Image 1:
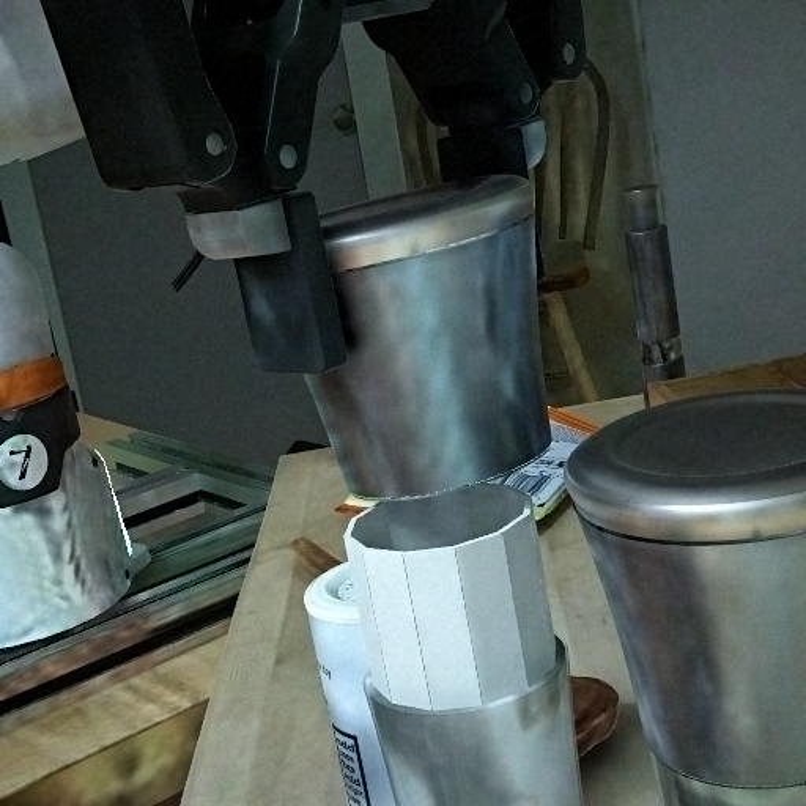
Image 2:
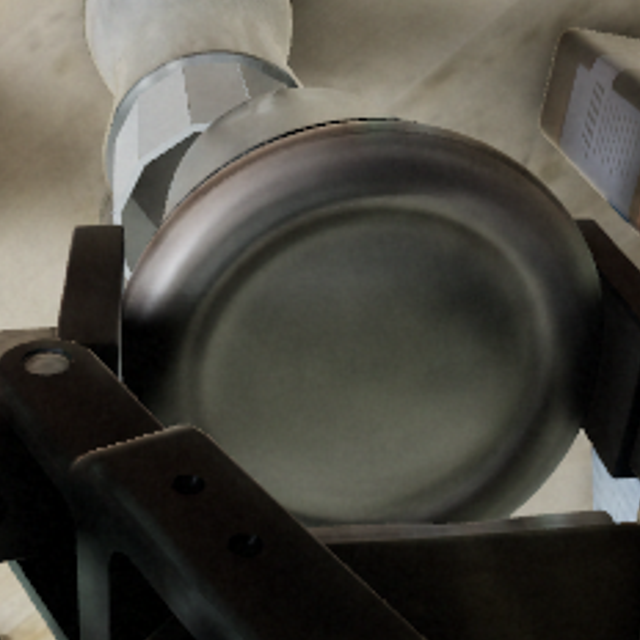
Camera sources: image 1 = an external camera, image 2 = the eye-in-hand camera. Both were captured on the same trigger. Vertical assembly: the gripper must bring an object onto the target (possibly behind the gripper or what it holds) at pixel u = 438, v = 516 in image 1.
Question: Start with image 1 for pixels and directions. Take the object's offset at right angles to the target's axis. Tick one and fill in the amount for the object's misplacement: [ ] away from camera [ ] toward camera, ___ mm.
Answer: Away from camera, 12.1 mm

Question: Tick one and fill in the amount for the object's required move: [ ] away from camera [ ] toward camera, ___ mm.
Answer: Toward camera, 12.1 mm

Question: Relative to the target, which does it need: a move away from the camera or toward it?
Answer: toward

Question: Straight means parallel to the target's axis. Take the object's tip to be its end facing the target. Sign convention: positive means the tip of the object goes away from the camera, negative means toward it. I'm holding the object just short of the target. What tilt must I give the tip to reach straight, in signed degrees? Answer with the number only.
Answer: 3

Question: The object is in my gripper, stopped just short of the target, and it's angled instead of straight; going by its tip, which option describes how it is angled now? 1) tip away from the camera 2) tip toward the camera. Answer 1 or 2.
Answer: 2

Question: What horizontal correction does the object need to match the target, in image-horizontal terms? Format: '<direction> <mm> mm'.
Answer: left 4.6 mm

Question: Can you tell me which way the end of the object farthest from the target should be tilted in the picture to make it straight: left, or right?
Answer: Right

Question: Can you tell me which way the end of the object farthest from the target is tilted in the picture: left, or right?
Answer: Left

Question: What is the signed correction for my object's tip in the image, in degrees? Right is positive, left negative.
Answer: -3°
